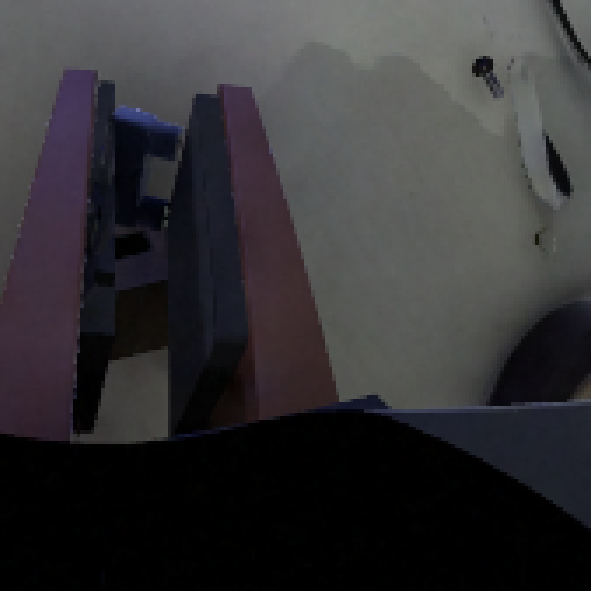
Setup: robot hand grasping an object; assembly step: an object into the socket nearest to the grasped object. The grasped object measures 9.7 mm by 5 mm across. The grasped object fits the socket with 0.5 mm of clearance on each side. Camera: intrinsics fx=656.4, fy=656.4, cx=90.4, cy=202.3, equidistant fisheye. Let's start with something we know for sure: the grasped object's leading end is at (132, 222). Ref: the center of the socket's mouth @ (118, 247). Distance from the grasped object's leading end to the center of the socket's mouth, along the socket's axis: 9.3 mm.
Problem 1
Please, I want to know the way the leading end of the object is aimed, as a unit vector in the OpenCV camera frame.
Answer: [-0.07, 0.78, 0.62]
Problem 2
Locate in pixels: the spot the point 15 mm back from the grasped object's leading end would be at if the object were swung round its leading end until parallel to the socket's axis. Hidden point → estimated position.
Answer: (121, 135)
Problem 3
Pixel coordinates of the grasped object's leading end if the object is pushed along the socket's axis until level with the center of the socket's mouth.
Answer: (137, 270)
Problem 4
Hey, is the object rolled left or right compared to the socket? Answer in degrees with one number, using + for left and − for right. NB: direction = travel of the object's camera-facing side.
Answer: 33.2
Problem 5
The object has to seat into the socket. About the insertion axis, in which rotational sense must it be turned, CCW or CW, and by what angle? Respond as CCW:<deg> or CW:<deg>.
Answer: CCW:33.2
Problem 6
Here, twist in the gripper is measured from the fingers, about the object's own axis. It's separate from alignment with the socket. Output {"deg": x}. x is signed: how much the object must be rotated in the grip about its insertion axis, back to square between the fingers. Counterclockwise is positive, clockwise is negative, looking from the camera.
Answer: {"deg": 19.1}
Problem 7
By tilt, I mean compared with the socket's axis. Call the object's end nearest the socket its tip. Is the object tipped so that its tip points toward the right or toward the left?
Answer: Its tip points toward the left.
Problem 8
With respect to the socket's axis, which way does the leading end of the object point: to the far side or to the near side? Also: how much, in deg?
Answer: Far side, 4.4°
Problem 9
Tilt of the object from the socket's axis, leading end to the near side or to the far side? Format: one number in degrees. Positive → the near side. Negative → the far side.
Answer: -4.4
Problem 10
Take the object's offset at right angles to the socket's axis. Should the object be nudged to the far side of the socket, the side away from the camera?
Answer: Yes
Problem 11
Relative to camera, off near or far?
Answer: Near
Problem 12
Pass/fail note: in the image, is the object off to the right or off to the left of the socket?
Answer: Off to the right
